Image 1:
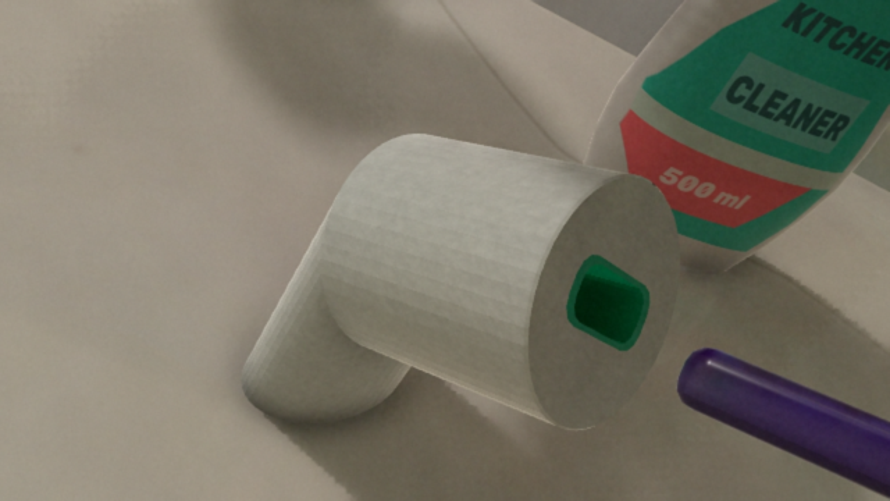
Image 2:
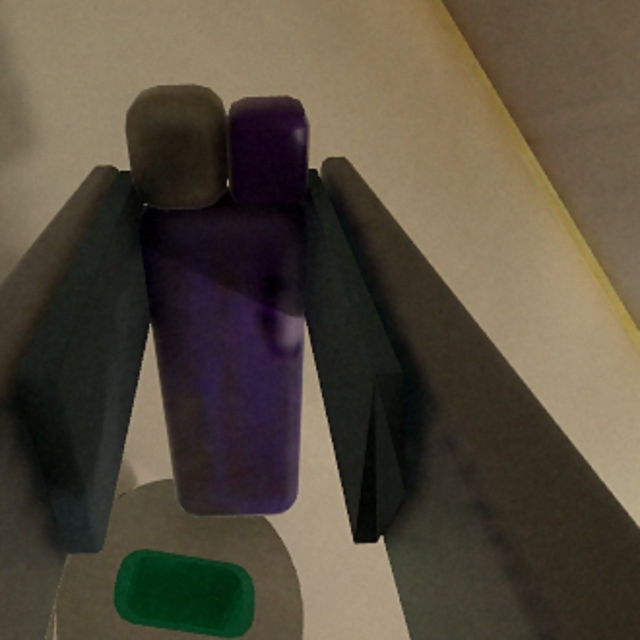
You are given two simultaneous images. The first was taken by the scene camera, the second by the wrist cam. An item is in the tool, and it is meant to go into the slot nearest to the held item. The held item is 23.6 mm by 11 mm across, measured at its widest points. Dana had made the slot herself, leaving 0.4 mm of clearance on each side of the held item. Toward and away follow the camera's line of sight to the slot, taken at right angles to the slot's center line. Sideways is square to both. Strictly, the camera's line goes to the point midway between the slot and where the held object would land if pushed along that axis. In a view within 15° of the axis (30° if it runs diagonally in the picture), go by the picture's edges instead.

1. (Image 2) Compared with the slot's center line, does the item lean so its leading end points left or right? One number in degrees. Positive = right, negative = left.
16
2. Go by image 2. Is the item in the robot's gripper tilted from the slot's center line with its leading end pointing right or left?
Right
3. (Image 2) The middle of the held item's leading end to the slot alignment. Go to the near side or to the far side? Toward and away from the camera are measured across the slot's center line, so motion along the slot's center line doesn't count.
Near side
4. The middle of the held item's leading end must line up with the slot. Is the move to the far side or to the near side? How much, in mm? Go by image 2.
Near side, 9.4 mm
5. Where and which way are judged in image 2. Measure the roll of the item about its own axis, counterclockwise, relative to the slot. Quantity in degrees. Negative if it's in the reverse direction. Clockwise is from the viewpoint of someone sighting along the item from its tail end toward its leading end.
3
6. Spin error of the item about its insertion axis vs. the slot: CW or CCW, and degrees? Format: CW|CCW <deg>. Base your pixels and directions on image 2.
CCW 3
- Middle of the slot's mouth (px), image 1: (610, 304)
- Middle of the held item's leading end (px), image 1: (688, 372)
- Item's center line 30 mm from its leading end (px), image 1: (860, 447)
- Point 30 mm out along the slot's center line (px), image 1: (751, 347)
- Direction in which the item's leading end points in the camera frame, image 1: [-0.82, -0.35, 0.45]
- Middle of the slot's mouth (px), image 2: (186, 591)
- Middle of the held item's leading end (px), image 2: (237, 499)
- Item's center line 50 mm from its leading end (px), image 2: (227, 290)
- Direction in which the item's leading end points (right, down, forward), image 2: [0.04, 0.86, 0.51]
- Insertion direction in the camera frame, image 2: [-0.22, 0.80, 0.56]
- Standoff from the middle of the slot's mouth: 23.1 mm
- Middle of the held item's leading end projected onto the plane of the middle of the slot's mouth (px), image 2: (213, 555)
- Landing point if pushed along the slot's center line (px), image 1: (582, 337)
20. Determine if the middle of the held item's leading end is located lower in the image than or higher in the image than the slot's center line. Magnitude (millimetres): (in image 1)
Lower, 7.6 mm
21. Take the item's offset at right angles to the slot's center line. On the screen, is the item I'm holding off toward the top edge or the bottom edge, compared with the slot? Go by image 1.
bottom
